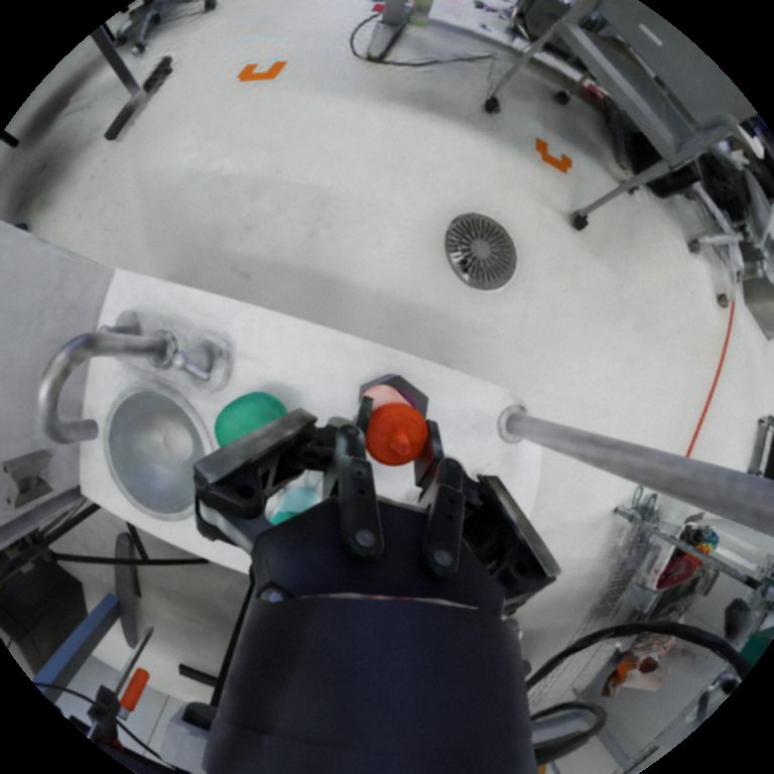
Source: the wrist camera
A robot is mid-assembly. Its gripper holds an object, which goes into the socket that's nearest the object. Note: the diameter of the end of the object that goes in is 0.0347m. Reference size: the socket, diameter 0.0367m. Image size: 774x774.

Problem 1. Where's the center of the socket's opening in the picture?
(394, 413)
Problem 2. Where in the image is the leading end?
(381, 406)
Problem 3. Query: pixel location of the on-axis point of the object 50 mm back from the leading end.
(388, 420)
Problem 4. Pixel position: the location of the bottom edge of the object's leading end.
(381, 427)
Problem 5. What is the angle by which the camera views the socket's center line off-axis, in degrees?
12°
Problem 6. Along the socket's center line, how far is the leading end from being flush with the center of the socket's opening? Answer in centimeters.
Can't tell exactly from nearly end-on: about 0.1 to 2.8 cm. A look from the side would settle it.
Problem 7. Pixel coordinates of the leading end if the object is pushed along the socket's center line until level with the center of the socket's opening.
(380, 405)
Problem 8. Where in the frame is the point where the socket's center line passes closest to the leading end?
(395, 413)
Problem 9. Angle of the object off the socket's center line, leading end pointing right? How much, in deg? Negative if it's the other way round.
1
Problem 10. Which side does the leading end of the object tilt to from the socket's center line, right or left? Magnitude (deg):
right, 1°
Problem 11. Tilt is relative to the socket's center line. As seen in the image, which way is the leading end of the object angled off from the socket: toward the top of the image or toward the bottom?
top
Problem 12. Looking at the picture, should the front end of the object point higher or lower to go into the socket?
lower
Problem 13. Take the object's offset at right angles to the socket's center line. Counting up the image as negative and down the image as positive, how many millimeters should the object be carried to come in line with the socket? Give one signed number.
+6 mm
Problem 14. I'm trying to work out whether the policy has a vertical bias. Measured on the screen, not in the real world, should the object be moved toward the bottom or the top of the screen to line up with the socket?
Bottom
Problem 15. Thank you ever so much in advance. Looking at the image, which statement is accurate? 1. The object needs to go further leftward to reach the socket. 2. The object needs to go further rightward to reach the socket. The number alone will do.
2
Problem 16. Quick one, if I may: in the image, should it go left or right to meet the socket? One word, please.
right
